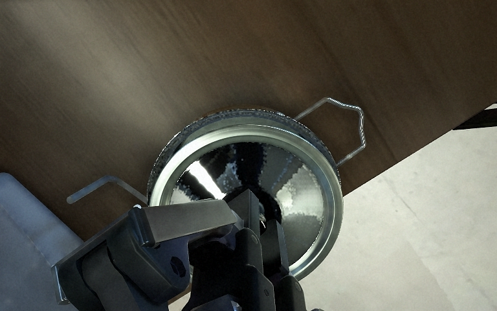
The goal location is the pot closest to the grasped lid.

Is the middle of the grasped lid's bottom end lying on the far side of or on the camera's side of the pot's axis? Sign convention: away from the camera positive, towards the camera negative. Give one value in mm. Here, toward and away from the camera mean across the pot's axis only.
+6.4
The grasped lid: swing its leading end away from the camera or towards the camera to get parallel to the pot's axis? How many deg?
Towards, 0.4°
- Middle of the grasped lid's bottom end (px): (247, 214)
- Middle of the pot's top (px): (245, 203)
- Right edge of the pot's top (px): (342, 193)
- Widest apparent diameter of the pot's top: 196 px
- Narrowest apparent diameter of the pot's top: 172 px
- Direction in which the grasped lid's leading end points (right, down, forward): [-0.07, -0.37, 0.93]
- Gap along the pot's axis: 0.8 mm
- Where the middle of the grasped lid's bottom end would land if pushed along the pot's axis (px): (247, 214)
